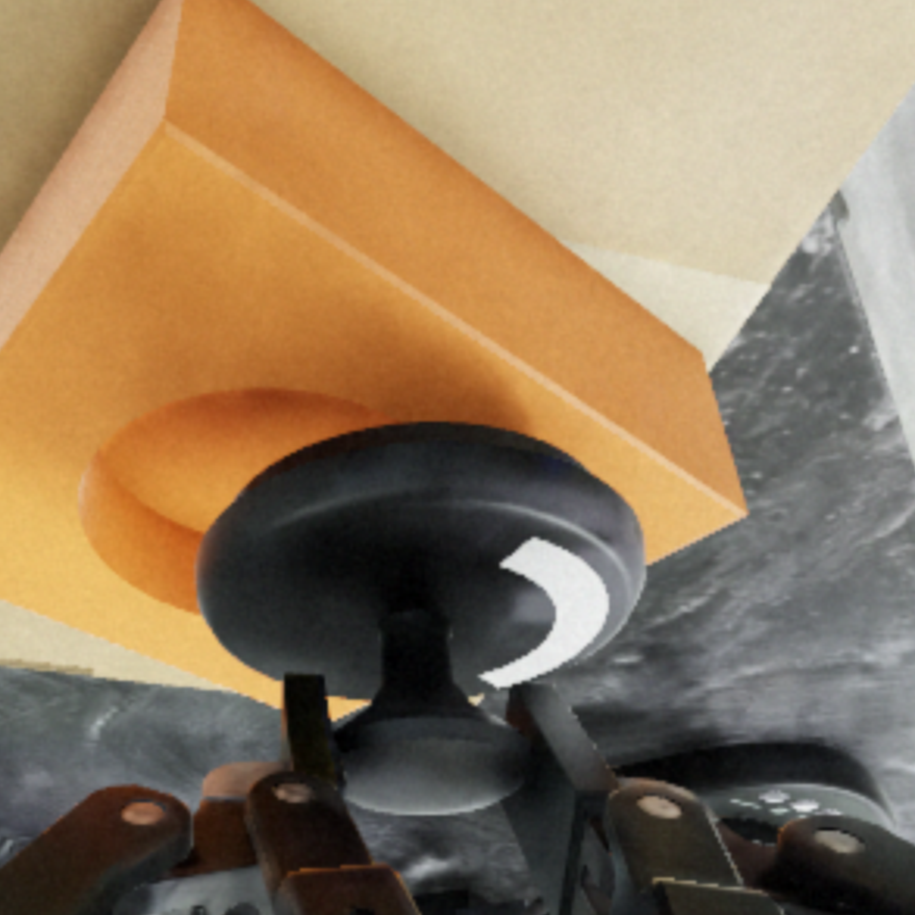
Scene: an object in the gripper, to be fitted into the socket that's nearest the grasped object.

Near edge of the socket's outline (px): [255, 388]
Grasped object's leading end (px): [408, 543]
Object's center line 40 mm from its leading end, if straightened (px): [419, 748]

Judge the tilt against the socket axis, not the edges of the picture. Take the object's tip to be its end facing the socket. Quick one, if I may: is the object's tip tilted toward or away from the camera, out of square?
Toward

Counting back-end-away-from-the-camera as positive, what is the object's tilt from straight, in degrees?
3.4 degrees

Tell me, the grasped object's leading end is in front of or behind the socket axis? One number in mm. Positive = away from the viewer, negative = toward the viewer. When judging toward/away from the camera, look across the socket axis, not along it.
-13.6
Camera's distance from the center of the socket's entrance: 20.2 cm
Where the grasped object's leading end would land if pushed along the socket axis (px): [405, 480]
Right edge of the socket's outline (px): [462, 524]

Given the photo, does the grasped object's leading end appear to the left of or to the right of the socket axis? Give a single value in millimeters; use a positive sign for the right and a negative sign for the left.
26.6

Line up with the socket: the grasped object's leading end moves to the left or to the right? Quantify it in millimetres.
Left, 26.6 mm
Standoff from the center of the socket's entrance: 14.6 mm
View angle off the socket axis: 52.8 degrees
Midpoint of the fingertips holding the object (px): [411, 732]
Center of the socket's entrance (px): [267, 525]
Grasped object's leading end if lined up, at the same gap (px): [264, 585]
